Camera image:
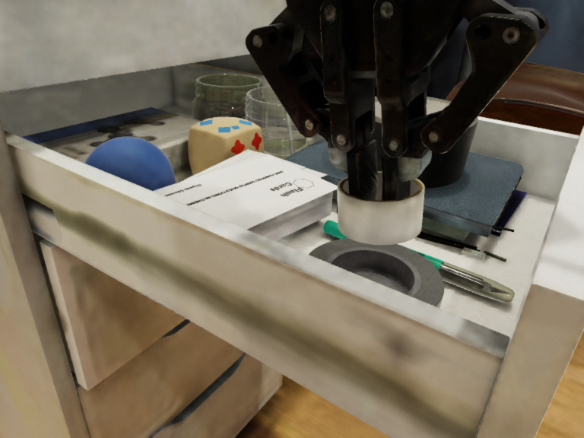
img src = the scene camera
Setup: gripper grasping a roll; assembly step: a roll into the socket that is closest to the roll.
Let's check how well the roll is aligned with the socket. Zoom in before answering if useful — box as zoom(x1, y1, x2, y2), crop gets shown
zoom(290, 130, 470, 310)
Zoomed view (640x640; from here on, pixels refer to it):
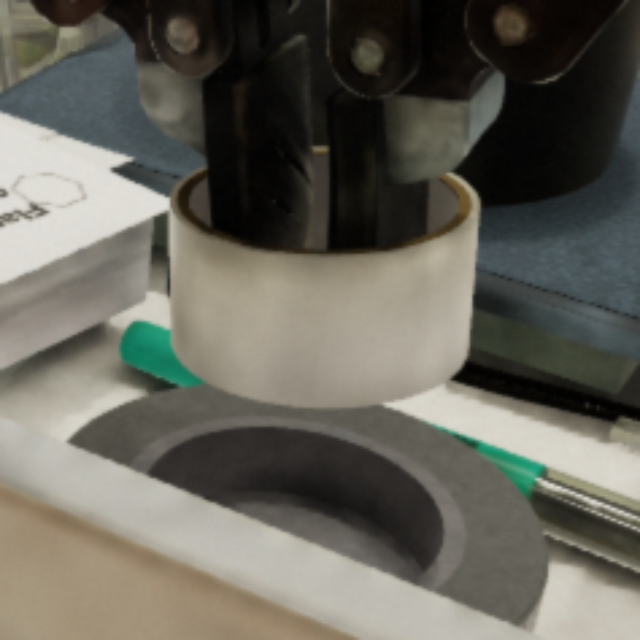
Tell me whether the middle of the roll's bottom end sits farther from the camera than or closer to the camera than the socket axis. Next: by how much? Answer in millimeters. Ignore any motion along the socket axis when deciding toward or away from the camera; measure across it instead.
farther, 1 mm
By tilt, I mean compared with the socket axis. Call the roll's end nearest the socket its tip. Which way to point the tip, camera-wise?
Away from the camera.
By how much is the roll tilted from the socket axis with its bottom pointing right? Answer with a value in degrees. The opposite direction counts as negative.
+6
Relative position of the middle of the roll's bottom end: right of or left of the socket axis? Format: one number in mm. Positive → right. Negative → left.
0
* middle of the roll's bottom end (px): [317, 338]
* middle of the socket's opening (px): [291, 506]
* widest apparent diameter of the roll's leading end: 297 px
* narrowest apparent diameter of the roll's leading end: 129 px
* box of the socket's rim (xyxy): [141, 426, 443, 601]
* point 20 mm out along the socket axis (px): [306, 401]
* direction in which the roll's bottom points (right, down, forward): [0.05, 0.90, 0.43]
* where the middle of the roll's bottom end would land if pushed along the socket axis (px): [292, 504]
